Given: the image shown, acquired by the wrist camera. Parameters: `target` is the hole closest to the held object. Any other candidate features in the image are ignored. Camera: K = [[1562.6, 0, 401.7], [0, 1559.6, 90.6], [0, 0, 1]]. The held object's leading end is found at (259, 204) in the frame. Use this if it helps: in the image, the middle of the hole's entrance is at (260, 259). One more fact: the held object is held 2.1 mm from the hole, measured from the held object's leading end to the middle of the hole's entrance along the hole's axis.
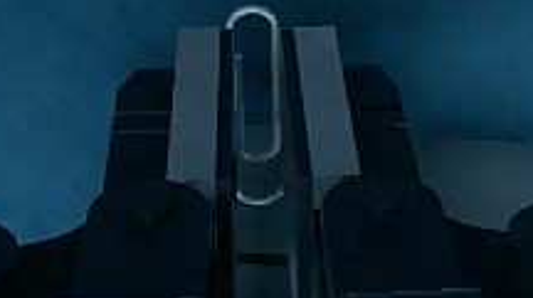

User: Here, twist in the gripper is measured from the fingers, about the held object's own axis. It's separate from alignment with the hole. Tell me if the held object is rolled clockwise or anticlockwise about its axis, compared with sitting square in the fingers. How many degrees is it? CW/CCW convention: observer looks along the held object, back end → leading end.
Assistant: Anticlockwise, 2°

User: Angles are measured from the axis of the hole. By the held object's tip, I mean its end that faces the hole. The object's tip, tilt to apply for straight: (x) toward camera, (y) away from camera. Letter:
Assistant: y

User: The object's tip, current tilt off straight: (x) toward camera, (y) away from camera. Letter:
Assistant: x

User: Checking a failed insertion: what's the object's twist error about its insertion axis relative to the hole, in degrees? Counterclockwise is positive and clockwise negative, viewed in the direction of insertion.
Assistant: 8°

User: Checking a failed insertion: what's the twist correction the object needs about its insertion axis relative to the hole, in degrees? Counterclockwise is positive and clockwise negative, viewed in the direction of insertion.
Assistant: -8°

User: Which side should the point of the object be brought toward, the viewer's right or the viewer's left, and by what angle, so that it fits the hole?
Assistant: The viewer's left, 2°

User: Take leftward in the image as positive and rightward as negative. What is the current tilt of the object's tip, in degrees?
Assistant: -2°

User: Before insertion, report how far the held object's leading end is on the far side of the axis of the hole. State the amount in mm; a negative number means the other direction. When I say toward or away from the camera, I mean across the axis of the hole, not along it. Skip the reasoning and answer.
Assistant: 8.0

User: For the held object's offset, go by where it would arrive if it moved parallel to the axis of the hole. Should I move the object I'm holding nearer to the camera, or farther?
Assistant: I should move it nearer.
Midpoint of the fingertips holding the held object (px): (258, 122)
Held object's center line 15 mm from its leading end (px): (257, 103)
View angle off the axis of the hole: 45°
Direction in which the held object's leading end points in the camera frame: [-0.03, 0.89, 0.46]
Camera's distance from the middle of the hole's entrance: 20.3 cm
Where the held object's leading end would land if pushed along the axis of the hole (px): (259, 216)
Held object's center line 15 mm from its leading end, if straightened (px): (260, 117)
